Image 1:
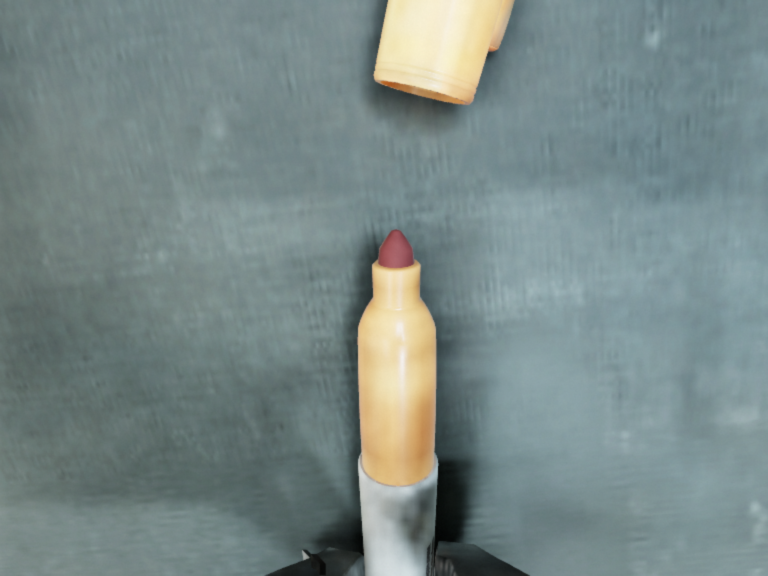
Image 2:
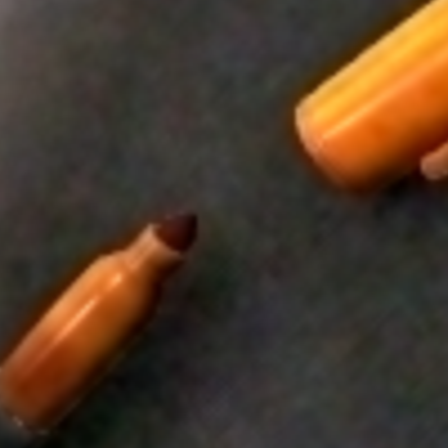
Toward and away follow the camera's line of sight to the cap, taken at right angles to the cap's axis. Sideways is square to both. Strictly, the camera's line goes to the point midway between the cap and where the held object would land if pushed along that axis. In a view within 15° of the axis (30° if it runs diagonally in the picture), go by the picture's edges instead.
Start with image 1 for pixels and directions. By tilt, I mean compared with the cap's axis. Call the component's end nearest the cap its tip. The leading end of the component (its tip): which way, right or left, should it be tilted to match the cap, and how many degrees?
Right, 14°
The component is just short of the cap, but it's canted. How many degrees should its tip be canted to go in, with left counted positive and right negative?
-14°
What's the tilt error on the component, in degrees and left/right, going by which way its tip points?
14° left
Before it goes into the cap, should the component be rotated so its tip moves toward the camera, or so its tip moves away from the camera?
It should be rotated so its tip moves away from the camera.
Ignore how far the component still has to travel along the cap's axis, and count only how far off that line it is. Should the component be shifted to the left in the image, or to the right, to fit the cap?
It should be shifted to the left.
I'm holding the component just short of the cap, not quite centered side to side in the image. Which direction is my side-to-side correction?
Leftward.
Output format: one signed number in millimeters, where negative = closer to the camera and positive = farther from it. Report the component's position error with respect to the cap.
-4.7
